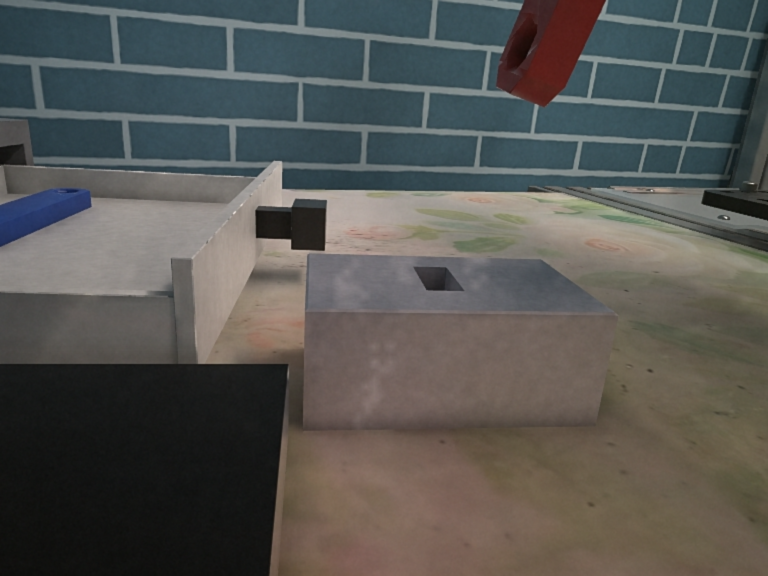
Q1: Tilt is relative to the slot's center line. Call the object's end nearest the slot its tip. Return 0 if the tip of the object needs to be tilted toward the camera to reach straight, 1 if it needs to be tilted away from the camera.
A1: 0
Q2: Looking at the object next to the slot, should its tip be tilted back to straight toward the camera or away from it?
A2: Its tip should be tilted back toward the camera.
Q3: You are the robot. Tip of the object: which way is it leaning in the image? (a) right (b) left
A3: b
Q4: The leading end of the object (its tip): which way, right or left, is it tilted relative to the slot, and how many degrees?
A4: Left, 17°
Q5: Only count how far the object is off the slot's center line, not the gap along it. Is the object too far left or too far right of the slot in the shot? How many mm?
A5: Right, 14.9 mm
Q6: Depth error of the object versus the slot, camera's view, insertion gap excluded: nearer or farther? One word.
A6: nearer
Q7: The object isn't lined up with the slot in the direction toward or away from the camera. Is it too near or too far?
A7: Too near
